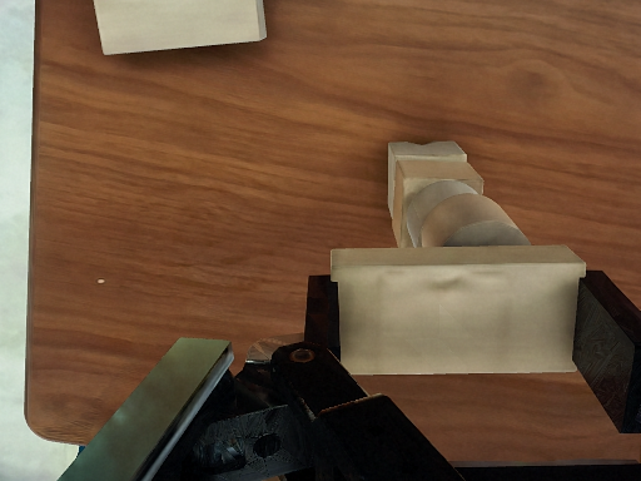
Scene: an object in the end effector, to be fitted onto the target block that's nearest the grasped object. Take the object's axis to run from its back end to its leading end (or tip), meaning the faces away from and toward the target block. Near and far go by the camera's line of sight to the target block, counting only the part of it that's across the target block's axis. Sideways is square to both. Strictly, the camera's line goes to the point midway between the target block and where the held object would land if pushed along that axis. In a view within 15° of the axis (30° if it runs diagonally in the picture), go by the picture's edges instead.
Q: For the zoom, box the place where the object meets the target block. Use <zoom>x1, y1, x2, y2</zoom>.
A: <zoom>290, 70, 630, 410</zoom>
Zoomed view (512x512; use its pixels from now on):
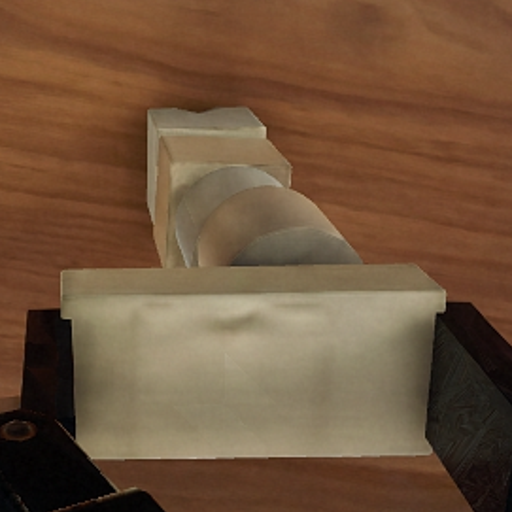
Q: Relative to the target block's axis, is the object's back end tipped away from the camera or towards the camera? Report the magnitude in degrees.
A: 3 degrees towards
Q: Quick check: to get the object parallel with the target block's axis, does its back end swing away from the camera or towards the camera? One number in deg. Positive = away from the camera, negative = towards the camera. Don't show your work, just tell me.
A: 3
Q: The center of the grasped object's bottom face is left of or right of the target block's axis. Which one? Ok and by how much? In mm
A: 12.7 mm left
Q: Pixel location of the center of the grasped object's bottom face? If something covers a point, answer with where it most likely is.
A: [235, 343]
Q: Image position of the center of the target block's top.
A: [294, 301]
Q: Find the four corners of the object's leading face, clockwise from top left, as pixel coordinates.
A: [60, 268], [415, 261], [403, 416], [64, 421]
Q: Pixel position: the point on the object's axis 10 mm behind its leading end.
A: [244, 365]
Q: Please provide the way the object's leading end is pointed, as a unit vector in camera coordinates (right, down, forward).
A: [0.02, -0.27, 0.96]
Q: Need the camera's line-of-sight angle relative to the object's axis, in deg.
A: 23
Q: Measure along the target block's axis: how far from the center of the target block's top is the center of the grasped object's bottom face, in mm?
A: 14.1 mm
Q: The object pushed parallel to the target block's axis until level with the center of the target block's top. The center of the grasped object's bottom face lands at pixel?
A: [222, 313]
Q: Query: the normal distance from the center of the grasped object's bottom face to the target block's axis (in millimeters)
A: 13.4
